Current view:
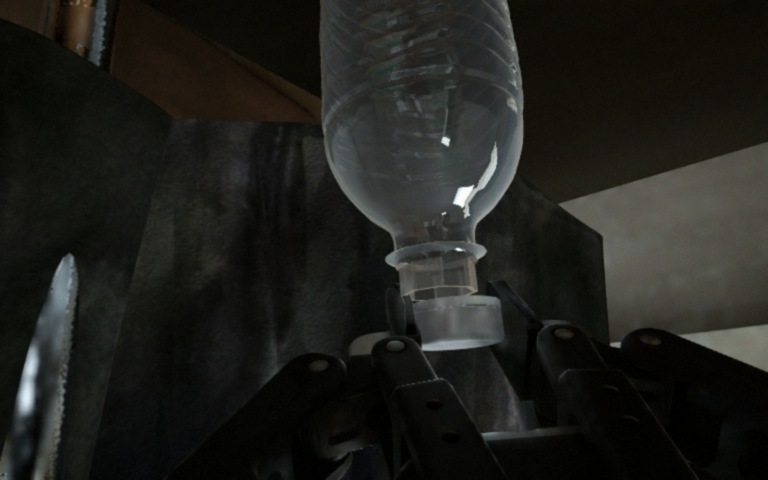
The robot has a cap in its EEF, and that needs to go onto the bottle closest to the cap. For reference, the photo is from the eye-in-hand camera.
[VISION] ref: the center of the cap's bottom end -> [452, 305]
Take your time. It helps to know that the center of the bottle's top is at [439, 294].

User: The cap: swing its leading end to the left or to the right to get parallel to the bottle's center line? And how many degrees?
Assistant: 0°
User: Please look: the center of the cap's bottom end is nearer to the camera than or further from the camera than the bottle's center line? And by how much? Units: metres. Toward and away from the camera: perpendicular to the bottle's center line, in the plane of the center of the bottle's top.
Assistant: further, 0.003 m
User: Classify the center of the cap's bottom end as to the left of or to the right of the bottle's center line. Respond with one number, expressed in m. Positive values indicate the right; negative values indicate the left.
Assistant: 0.003
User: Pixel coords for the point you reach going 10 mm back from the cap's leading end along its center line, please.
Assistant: [456, 338]
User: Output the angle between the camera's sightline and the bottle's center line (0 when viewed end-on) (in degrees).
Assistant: 79°
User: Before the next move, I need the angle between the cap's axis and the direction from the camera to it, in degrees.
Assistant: 80°
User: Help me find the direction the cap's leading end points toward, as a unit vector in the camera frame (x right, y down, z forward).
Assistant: [-0.07, -0.95, 0.31]
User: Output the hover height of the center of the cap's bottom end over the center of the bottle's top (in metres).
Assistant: 0.003 m
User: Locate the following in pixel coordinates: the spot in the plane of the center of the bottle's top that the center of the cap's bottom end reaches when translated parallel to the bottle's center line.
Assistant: [451, 294]
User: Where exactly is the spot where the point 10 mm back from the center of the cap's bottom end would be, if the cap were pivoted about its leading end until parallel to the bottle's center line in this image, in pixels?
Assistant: [455, 338]
